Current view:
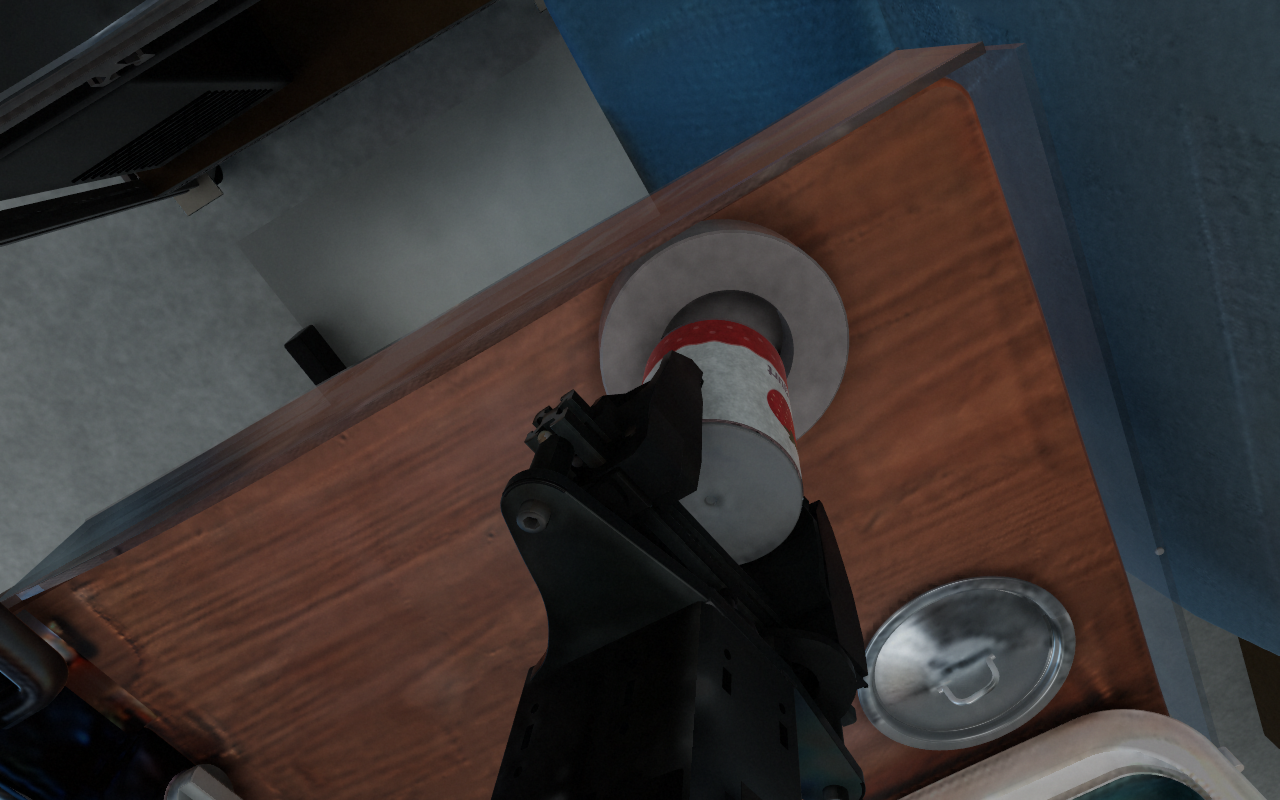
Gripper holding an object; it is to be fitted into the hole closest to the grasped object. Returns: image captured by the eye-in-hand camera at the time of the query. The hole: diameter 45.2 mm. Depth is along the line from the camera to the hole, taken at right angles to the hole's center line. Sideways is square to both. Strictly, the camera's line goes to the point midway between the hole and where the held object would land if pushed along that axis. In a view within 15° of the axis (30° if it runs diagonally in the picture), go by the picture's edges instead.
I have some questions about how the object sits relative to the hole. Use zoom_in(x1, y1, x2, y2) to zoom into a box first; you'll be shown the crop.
zoom_in(550, 260, 860, 570)
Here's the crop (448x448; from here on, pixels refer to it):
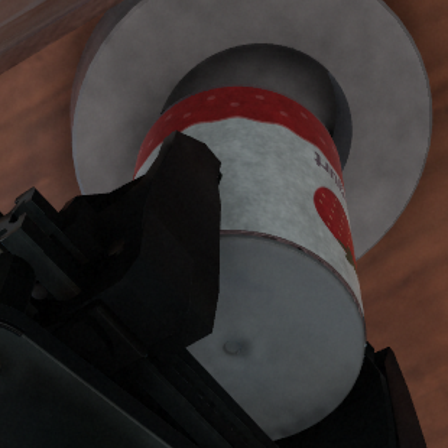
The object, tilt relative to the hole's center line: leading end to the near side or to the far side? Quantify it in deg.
near side, 2 degrees
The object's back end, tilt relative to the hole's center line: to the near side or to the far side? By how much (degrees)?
far side, 2 degrees
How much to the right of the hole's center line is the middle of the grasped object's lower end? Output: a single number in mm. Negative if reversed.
-6.7
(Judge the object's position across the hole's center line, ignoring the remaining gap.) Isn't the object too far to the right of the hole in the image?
No
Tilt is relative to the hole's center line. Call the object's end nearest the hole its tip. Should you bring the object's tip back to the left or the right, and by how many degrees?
The left, 12°
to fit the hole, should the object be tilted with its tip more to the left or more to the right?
left
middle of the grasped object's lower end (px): (237, 174)
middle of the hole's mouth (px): (254, 140)
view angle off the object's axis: 29 degrees
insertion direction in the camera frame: [-0.08, -0.39, 0.92]
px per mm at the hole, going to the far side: 4.0
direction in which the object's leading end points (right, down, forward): [0.10, -0.51, 0.86]
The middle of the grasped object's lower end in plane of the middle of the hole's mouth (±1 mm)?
no
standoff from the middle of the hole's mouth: 15.0 mm
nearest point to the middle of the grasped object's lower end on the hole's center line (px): (267, 163)
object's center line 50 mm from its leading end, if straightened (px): (285, 280)
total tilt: 13 degrees
